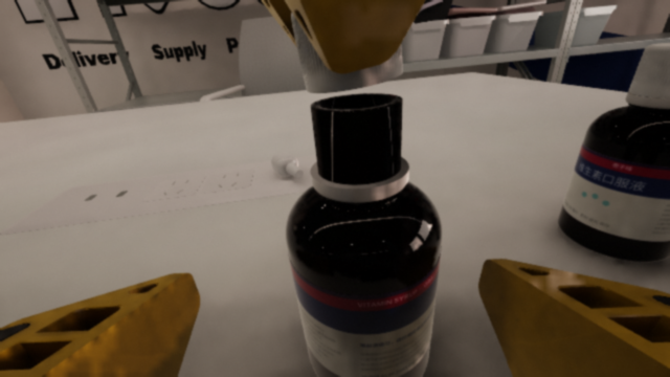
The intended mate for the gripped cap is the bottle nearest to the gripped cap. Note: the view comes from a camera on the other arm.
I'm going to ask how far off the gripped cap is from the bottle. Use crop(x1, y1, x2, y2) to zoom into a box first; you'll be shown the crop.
crop(280, 30, 450, 200)
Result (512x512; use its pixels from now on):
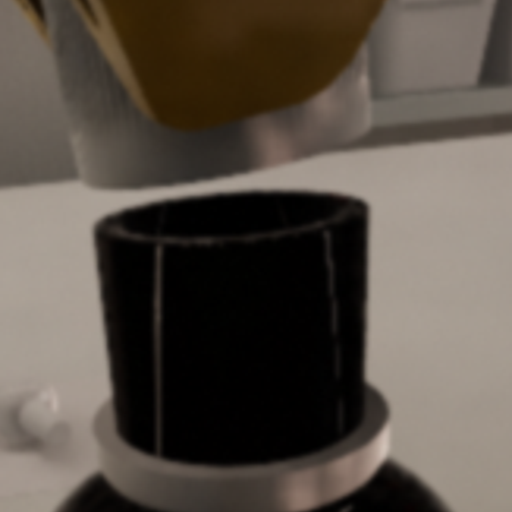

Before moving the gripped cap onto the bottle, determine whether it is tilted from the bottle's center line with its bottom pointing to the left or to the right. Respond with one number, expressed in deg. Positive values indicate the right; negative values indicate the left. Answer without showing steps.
+6

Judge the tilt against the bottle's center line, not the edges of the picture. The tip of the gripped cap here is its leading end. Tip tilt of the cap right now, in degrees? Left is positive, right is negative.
-6°

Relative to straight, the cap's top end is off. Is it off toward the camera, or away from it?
toward

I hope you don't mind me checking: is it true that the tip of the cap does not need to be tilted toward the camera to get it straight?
No

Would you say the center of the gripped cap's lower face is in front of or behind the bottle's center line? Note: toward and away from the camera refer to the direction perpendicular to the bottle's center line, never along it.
behind

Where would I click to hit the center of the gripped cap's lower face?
(222, 152)

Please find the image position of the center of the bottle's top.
(228, 214)

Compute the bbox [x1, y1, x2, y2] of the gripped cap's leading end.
[81, 120, 370, 190]

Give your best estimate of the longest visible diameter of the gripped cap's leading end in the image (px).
295

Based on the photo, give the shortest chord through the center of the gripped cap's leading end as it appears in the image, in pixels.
44

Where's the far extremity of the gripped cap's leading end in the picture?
(221, 133)

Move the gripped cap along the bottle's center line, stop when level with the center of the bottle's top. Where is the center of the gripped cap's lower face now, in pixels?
(224, 192)
